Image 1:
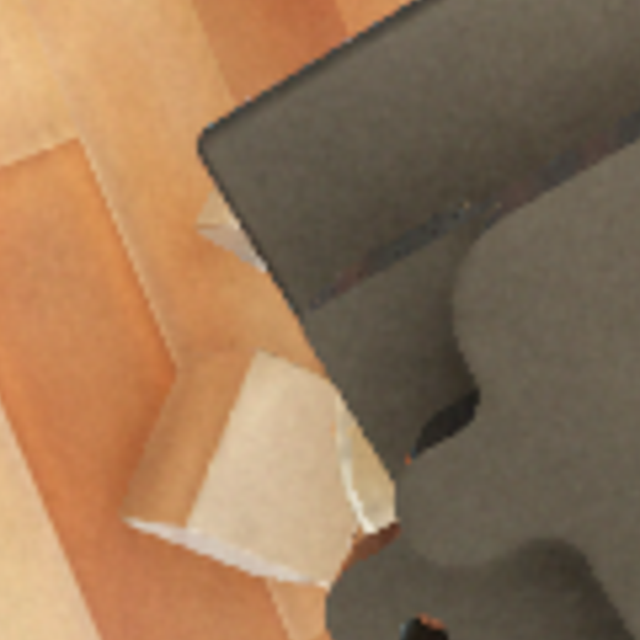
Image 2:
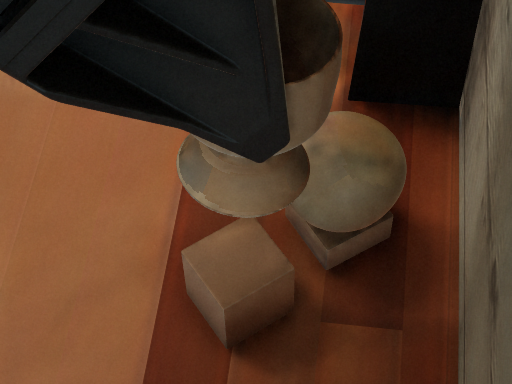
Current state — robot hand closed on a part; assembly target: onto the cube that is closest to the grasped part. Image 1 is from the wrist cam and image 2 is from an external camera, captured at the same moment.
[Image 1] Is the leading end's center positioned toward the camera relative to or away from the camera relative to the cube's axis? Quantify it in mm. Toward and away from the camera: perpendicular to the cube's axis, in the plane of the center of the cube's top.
0.0 mm

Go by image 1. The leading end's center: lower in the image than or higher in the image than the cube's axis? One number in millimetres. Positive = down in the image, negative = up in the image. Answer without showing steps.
-5.3

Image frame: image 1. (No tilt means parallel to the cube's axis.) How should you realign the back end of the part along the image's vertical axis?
Tilt it down

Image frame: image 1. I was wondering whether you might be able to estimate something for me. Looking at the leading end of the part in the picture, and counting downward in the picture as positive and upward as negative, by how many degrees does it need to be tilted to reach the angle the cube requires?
-8°
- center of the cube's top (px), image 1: (296, 467)
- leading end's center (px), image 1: (461, 434)
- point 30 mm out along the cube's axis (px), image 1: (394, 472)
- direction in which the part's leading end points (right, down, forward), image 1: [-0.59, 0.35, 0.73]
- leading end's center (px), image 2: (242, 168)
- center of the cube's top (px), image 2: (237, 259)
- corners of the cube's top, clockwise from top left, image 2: (179, 249), (251, 211), (295, 269), (221, 310)
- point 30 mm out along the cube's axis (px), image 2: (234, 210)
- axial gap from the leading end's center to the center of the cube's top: 46.9 mm
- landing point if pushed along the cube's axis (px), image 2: (246, 248)
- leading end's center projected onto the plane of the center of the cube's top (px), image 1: (299, 433)

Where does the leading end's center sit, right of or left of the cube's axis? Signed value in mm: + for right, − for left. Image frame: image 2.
3.4

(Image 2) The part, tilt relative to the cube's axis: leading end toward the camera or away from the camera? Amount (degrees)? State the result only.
toward, 5°
